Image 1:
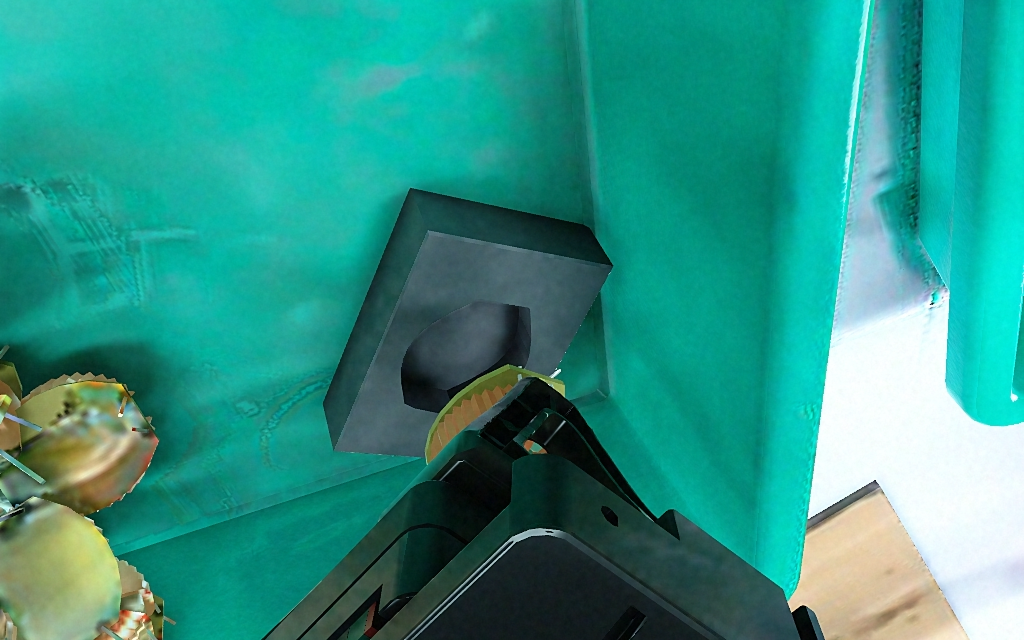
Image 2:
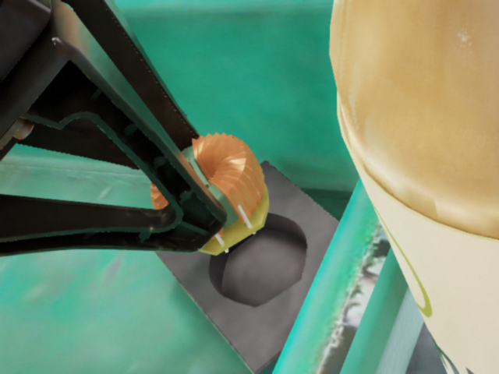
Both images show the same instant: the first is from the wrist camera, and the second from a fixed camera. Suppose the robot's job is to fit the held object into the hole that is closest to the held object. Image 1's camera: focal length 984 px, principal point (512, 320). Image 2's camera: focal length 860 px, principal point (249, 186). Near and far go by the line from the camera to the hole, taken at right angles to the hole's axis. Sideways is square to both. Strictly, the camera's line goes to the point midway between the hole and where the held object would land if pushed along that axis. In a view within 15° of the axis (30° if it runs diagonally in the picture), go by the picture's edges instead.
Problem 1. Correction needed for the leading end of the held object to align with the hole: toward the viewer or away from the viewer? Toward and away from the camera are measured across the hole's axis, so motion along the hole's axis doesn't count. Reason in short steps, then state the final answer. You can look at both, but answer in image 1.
Image 1: leading end at (494, 423), hole at (466, 361)
Image 2: leading end at (220, 206), hole at (256, 256)
Let g be the gap along the axis, d the offset away from image 1's camera, and s the offset to the right in image 1
s ≈ 0.5 mm
In image 1 it looks 14.7 mm out along the axis: 0.71 g + 0.71 d = 14.7
In image 2 it looks 17.3 mm out along the axis: 0.7 g - 0.49 d + 0.53 s = 17.3
Solving: g = 22.8 mm, d = -2.1 mm
Answer: away
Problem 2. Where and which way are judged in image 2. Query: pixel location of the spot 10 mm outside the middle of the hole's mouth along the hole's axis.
(244, 236)
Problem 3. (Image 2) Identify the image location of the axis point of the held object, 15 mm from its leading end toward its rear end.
(197, 170)
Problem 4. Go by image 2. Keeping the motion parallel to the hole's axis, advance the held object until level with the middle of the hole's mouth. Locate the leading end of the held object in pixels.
(250, 255)
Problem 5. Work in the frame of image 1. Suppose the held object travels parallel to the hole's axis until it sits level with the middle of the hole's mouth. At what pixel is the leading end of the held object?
(466, 354)
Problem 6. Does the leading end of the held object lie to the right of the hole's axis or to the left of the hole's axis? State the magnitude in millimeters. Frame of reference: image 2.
left, 1.3 mm
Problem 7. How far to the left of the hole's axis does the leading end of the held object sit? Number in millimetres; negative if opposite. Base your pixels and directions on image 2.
1.3
